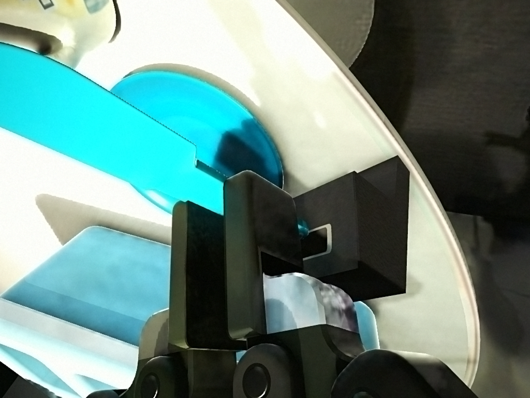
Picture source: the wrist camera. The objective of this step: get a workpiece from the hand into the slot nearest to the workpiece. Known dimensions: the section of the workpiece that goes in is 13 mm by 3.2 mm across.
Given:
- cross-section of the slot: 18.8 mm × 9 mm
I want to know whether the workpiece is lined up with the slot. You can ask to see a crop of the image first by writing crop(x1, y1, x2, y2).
crop(150, 110, 380, 340)
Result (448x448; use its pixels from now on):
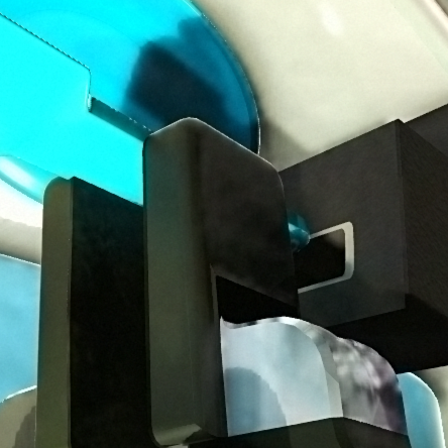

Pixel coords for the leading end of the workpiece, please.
(290, 247)

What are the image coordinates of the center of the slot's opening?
(302, 264)

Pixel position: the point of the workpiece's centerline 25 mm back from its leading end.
(201, 202)

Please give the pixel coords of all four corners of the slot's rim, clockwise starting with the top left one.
(265, 254), (345, 226), (345, 275), (263, 299)

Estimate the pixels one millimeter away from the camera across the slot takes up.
3.9

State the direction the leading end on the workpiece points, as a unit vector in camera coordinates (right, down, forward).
[0.59, 0.34, 0.73]

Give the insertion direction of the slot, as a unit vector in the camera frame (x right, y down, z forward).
[0.72, 0.41, 0.56]

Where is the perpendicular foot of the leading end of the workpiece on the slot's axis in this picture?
(285, 255)

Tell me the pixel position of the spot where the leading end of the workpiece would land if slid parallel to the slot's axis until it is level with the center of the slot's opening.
(307, 256)

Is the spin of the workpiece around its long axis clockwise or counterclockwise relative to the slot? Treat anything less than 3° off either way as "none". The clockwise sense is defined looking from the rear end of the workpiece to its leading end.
Counterclockwise

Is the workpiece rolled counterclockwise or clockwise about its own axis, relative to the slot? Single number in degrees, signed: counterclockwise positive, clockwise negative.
7

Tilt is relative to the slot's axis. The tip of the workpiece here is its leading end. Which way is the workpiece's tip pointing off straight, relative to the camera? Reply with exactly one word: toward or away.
away

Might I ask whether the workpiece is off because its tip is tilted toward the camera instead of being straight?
No

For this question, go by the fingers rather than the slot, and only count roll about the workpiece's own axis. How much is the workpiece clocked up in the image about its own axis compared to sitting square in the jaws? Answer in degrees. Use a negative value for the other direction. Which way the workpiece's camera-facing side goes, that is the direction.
2

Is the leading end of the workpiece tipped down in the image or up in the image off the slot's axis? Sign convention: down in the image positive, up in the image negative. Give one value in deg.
-1

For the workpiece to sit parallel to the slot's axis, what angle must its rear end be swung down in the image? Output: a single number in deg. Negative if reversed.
-1

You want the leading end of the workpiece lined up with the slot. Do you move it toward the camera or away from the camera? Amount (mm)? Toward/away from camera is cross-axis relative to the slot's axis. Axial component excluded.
0 mm

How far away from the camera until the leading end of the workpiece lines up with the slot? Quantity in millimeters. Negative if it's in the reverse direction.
0

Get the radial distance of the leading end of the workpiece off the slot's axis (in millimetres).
2
